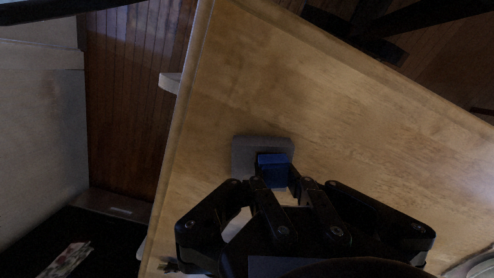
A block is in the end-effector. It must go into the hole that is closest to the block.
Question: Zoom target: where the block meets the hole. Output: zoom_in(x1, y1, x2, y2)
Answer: zoom_in(220, 110, 320, 210)
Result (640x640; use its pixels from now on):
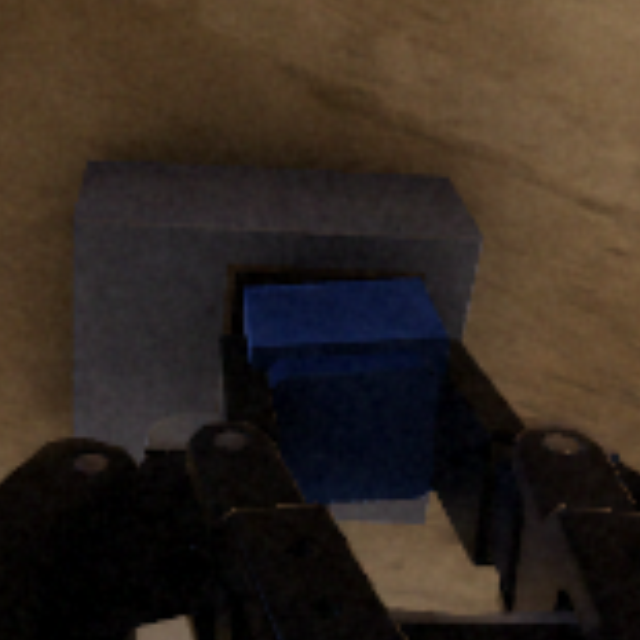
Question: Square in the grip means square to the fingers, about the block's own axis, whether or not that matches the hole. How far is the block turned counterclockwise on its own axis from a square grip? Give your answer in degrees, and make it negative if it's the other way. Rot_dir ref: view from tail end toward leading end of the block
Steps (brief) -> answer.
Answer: Across its leading end, its midline runs from (246, 361) to (418, 351)
Square in the fingers, that would run from (246, 355) to (417, 357)
So it's rolled about 5° counterclockwise
Final answer: 5
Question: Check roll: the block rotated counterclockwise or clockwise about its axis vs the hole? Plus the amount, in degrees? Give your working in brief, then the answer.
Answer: Across its leading end, its midline runs from (246, 361) to (418, 351)
Matched to the hole, that would run from (246, 353) to (417, 359)
So it's rolled about 6° counterclockwise
Final answer: Counterclockwise, 6 degrees
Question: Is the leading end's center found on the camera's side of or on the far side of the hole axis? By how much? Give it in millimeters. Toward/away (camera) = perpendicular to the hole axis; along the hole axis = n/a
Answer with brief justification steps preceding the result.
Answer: Leading end at (332, 356), hole at (316, 350)
Gap along the axis ≈ 5.9 mm
Pushed straight in, it lands at (327, 338)
Its miss has a component of 9.5 px towards the camera
Scale that way ≈ 4.34 px/mm
Offset = 9.5 / 4.34 = 2.2 mm
Final answer: Camera's side, 2.2 mm
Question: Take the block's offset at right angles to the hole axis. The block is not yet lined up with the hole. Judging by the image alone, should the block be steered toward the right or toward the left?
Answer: Toward the left
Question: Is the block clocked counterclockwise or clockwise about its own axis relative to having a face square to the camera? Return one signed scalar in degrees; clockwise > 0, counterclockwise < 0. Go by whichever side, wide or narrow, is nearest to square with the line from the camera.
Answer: 12
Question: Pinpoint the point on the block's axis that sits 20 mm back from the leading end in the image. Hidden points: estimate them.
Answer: (349, 425)
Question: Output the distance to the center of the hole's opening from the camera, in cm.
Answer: 18.6 cm
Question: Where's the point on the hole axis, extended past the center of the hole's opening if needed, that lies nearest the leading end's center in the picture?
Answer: (319, 368)
